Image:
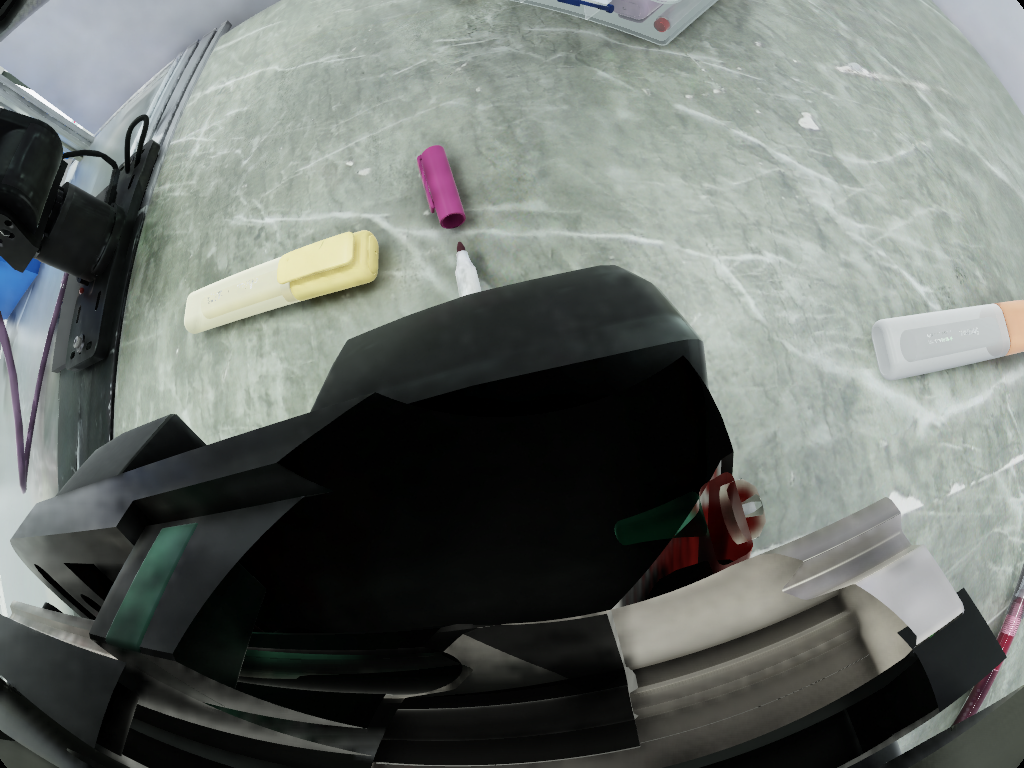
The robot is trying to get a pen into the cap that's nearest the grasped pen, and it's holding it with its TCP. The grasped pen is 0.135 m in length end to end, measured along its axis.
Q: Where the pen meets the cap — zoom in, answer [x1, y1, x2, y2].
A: [400, 160, 540, 300]
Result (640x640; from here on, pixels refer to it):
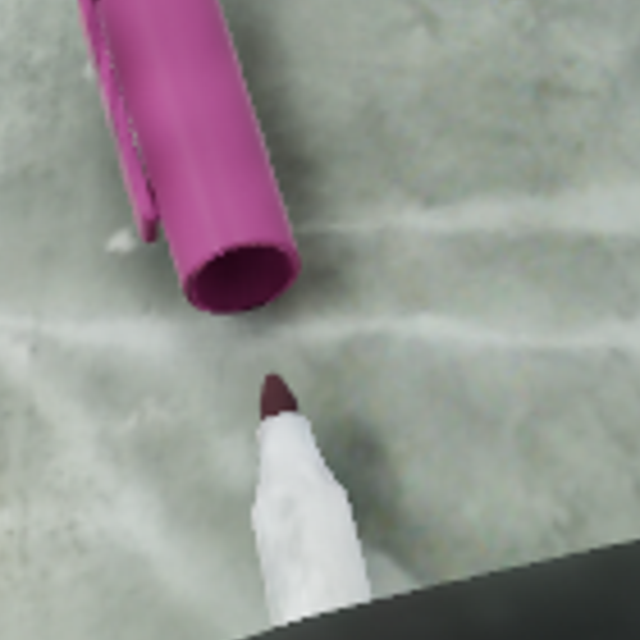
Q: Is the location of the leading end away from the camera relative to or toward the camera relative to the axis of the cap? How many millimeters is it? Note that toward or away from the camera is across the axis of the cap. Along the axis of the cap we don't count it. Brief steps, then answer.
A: Leading end at (271, 375), cap at (242, 278)
Gap along the axis ≈ 13.0 mm
Pushed straight in, it lands at (235, 259)
Its miss has a component of 20.6 px toward the camera
Scale that way ≈ 6.49 px/mm
Offset = 20.6 / 6.49 = 3.2 mm
Answer: Toward, 3.2 mm
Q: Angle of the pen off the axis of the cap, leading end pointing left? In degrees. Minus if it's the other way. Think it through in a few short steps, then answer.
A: Leading end at (271, 375)
20 mm back along its center line: (313, 571)
If it were straight, that would be at (334, 572)
The difference has a component of 19.0 px left
At about 12.46 px/mm, that's 19.0 / 12.46 = 1.5 mm
Its back end leans asin(1.5 / 20) = 4° that way, so its leading end points right
Answer: -4
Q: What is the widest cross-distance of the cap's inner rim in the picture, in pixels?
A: 105 px
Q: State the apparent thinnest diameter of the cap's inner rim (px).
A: 59 px
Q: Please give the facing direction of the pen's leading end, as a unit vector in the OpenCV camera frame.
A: [-0.22, -0.93, 0.28]
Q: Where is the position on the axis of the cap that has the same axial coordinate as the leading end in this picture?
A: (279, 393)
